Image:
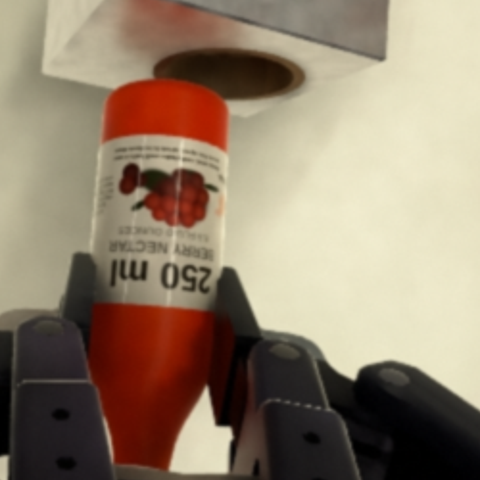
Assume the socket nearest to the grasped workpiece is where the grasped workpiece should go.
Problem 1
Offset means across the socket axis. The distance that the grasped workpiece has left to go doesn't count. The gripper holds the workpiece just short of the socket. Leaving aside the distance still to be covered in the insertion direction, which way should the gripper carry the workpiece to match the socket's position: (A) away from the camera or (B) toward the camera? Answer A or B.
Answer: A

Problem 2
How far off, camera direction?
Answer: 4 mm too close to the camera.

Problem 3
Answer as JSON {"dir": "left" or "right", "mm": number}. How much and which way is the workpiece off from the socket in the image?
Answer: {"dir": "left", "mm": 15}

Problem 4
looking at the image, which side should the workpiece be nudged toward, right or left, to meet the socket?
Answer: right

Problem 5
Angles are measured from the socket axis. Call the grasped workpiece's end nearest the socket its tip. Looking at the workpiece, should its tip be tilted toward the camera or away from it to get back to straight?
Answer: toward

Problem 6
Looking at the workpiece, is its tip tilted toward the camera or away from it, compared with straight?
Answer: away

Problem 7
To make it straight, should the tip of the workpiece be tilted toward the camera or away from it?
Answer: The tip should be tilted 5° toward the camera.
